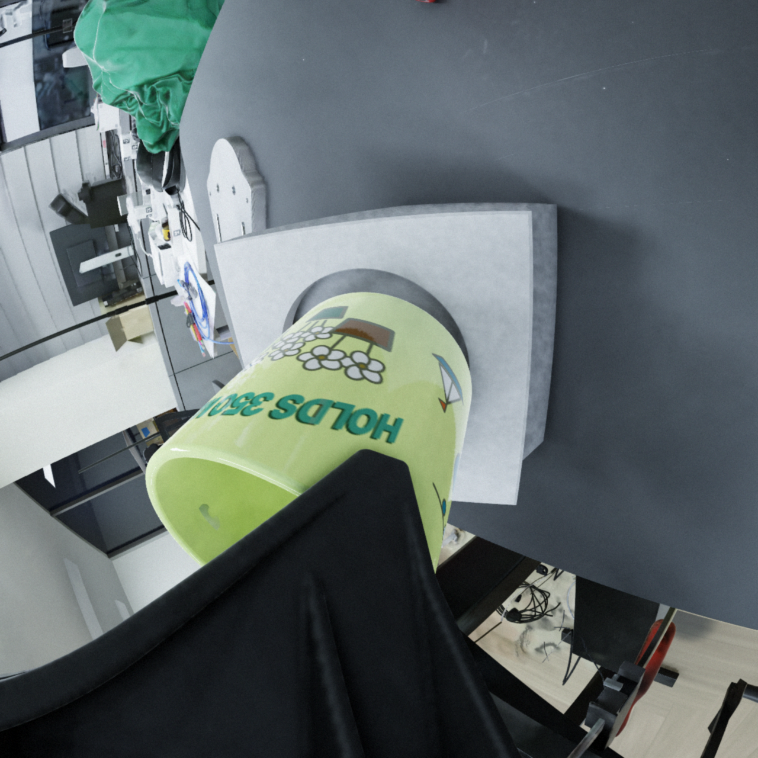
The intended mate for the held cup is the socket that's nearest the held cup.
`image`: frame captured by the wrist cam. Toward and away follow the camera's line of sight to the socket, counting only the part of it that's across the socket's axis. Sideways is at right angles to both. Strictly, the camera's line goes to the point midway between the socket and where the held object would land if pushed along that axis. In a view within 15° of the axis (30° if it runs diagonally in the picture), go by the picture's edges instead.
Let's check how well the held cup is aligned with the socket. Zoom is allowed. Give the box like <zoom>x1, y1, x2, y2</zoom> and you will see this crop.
<zoom>200, 130, 580, 510</zoom>
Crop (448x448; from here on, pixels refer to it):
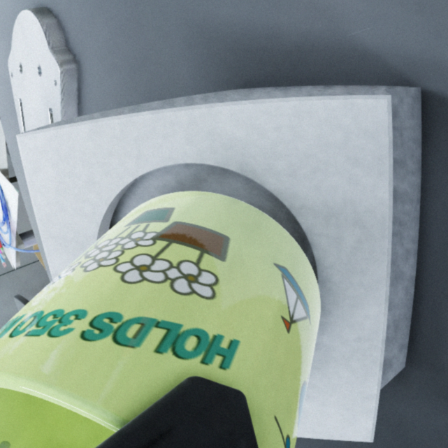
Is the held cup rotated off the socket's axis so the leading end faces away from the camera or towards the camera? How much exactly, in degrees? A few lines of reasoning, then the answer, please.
Leading end at (207, 296)
50 mm back along its center line: (155, 387)
If it were straight, that would be at (156, 380)
The difference has a component of 6.6 px away from the camera
At about 2.37 px/mm, that's 6.6 / 2.37 = 2.8 mm
Its tail end leans asin(2.8 / 50) = 3° that way, so its leading end points towards the camera
Answer: towards, 3°
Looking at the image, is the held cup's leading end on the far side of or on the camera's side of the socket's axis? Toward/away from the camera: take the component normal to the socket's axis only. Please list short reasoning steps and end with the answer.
Leading end at (207, 296), socket at (199, 278)
Gap along the axis ≈ 6.1 mm
Pushed straight in, it lands at (212, 289)
Its miss has a component of 1.8 px away from the camera
Scale that way ≈ 2.2 px/mm
Offset = 1.8 / 2.2 = 0.8 mm
Answer: far side
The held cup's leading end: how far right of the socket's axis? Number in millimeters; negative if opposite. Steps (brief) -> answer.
Leading end at (207, 296), socket at (199, 278)
Gap along the axis ≈ 6.1 mm
Pushed straight in, it lands at (212, 289)
Its miss has a component of 16.2 px right
Scale that way ≈ 2.62 px/mm
Offset = 16.2 / 2.62 = 6.2 mm
Answer: 6.2
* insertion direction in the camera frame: [0.28, -0.47, 0.83]
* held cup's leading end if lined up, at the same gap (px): (194, 286)
